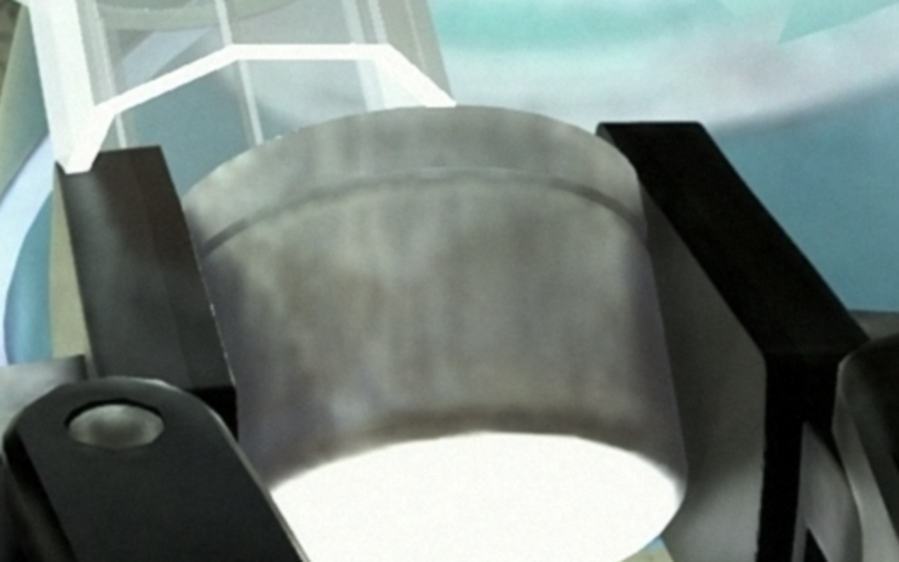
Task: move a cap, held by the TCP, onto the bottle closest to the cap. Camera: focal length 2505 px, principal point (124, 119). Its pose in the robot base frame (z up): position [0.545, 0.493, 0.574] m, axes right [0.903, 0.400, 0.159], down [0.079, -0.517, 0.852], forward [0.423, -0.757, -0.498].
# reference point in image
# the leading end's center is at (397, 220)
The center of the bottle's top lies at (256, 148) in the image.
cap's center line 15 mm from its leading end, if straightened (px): (448, 426)
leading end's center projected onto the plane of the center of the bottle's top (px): (380, 147)
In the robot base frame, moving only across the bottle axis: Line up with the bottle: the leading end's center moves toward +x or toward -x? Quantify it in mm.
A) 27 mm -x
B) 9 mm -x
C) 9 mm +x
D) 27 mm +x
B
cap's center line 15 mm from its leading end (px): (428, 430)
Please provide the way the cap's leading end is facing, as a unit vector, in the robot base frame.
[0.07, 0.05, -1.00]
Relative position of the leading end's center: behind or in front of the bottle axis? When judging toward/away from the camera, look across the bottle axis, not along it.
behind
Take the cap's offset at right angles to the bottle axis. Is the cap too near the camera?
No
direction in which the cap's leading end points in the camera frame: [-0.08, -0.87, 0.49]
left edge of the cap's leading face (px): (160, 254)
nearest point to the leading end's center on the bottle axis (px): (272, 221)
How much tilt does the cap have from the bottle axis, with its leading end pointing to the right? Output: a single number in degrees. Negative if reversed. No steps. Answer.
4.9
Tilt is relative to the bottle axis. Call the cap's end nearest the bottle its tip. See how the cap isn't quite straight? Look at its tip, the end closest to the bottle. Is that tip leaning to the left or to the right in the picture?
Right
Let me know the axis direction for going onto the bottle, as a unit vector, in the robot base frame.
[0.00, 0.00, -1.00]
